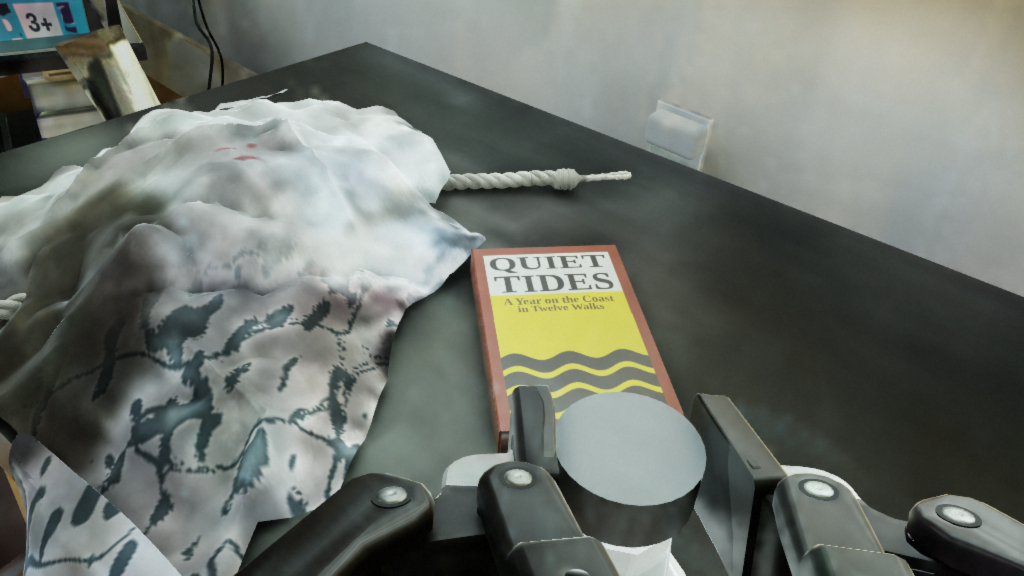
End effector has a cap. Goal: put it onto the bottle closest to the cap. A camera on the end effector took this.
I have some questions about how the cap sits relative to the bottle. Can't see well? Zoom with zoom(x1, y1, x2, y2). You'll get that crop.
zoom(510, 326, 760, 576)
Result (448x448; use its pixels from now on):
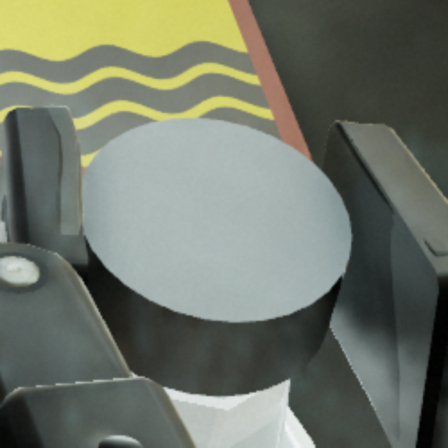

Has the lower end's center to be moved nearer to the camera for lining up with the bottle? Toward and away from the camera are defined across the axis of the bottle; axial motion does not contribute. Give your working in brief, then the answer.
Lower end at (198, 286), bottle at (194, 321)
Gap along the axis ≈ 10.2 mm
Pushed straight on, it lands at (184, 343)
Its miss has a component of 23.8 px nearer to the camera
Scale that way ≈ 6.69 px/mm
Offset = 23.8 / 6.69 = 3.6 mm
Final answer: No

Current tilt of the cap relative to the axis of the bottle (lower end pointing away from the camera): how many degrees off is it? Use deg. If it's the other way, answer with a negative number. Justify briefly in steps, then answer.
Lower end at (198, 286)
10 mm back along its center line: (211, 224)
If it were straight, that would be at (212, 225)
The difference has a component of 0.4 px further from the camera
At about 6.71 px/mm, that's 0.4 / 6.71 = 0.1 mm
Its upper end leans asin(0.1 / 10) = 1° that way, so its lower end points nearer to the camera
Final answer: -1

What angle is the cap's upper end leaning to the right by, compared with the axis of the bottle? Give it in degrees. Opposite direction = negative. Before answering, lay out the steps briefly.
Lower end at (198, 286)
10 mm back along its center line: (211, 224)
If it were straight, that would be at (212, 225)
The difference has a component of 1.4 px to the left
At about 9.35 px/mm, that's 1.4 / 9.35 = 0.1 mm
Its upper end leans asin(0.1 / 10) = 1° that way, so its lower end points to the right
Final answer: -1
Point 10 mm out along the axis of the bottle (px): (207, 265)
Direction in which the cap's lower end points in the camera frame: [-0.06, 0.81, 0.58]
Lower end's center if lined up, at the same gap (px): (207, 264)
